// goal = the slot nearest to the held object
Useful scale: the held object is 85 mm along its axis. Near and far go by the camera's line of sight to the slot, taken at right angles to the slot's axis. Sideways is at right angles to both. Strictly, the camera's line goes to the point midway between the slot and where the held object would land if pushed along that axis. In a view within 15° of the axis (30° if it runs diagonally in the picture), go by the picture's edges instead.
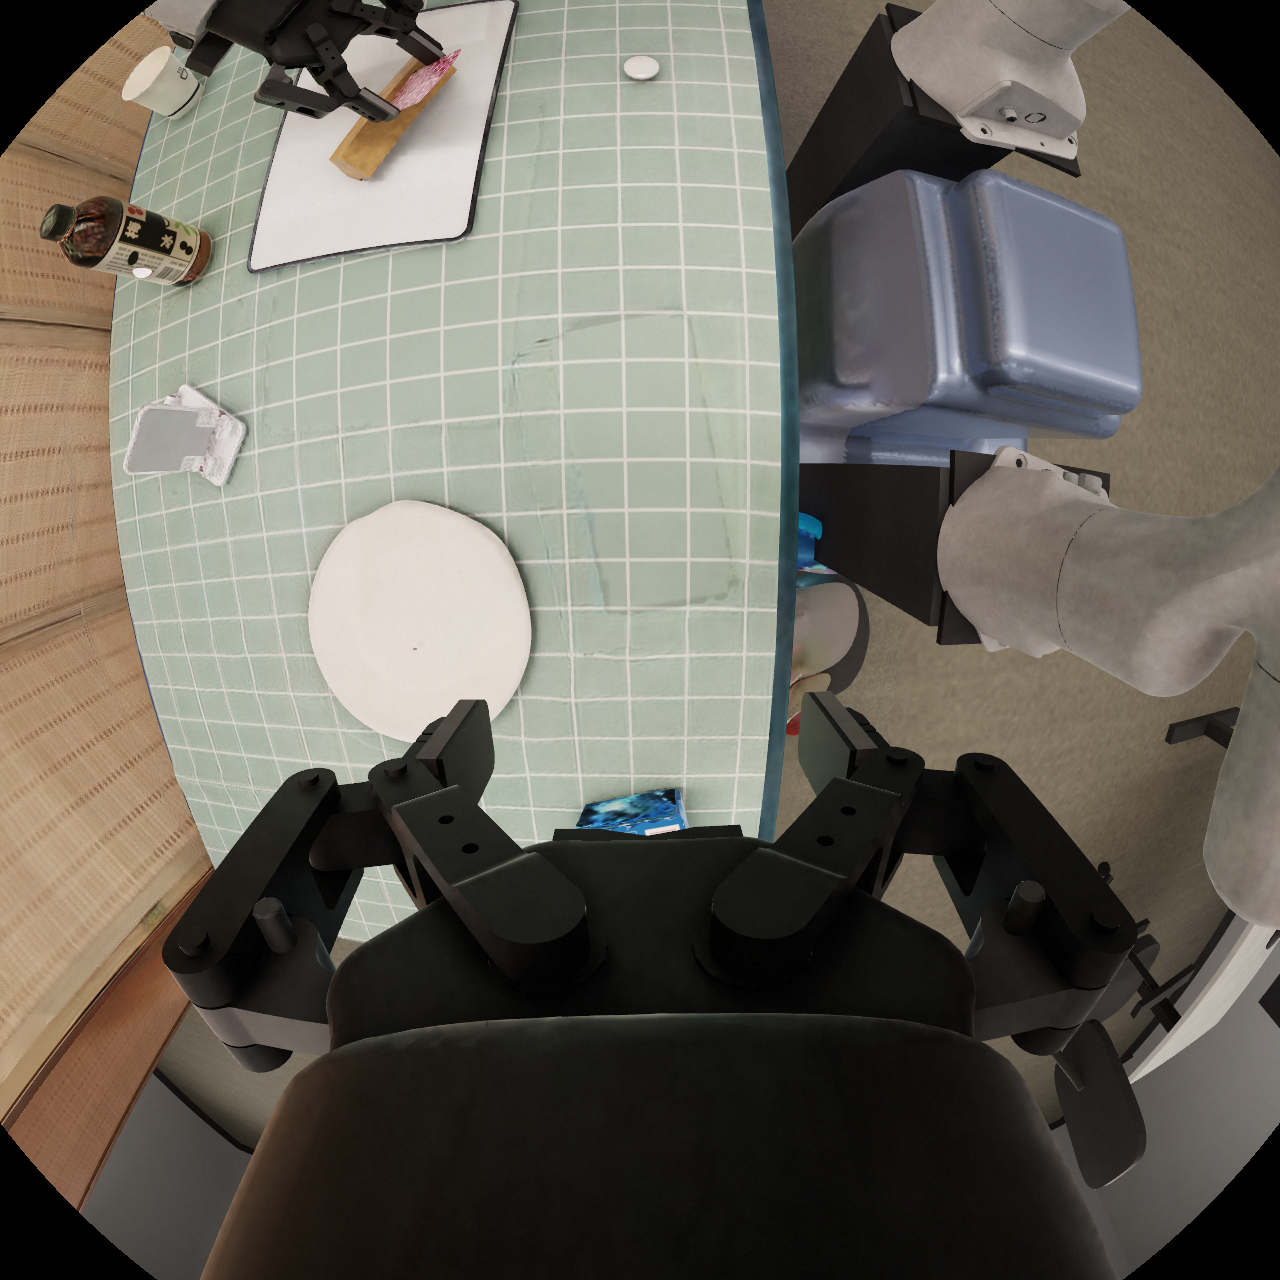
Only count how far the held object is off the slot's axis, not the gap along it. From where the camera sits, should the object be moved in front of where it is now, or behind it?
behind
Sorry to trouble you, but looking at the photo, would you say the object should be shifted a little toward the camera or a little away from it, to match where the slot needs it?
away
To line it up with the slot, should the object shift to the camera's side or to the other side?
the other side
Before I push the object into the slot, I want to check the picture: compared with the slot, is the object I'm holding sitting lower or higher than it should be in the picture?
lower
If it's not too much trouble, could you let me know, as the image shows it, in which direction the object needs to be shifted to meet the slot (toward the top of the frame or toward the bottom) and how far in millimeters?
Toward the top of the frame, 2 mm
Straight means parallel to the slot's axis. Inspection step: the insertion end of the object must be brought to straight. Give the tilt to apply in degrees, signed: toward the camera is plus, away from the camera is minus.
3°
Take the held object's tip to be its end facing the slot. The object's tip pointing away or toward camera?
away
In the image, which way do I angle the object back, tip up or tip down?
Tip up
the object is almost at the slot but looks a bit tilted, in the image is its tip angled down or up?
its tip is angled down.
